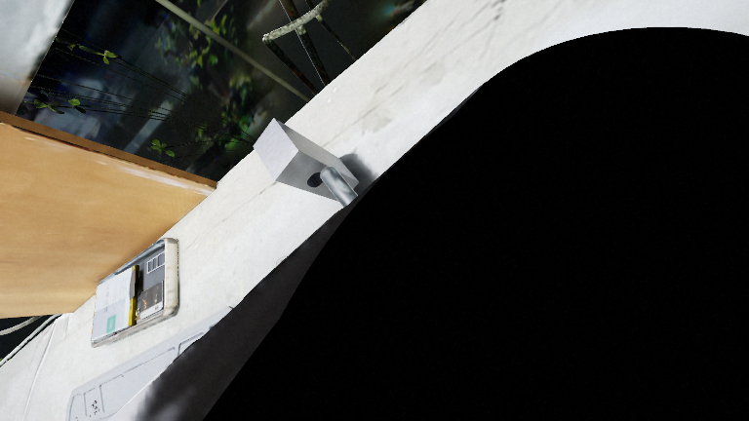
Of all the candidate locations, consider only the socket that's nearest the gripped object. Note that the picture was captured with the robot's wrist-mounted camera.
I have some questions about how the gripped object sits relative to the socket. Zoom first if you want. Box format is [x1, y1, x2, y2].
[260, 130, 370, 240]
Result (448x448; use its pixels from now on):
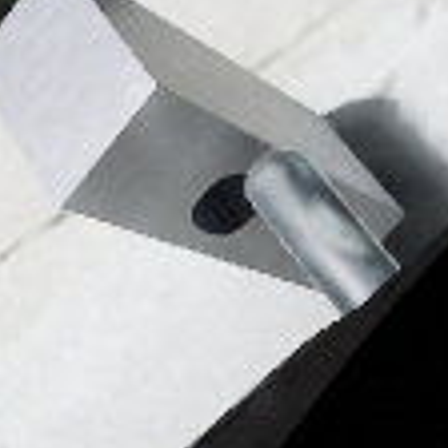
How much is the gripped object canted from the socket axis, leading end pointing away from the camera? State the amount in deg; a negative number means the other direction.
-14
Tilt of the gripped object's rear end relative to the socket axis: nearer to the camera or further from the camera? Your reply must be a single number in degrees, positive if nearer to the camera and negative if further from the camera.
-14
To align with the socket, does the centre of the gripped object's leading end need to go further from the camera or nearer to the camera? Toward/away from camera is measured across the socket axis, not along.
further
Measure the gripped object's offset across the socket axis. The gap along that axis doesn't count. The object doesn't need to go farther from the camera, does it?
Yes, it does.
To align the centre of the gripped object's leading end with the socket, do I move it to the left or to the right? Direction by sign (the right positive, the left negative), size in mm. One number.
-7.0
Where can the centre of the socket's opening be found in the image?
[229, 205]
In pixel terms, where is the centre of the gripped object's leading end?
[268, 165]
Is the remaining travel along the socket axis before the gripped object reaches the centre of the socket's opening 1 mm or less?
no
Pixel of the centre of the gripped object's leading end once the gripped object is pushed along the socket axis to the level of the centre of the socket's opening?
[248, 139]
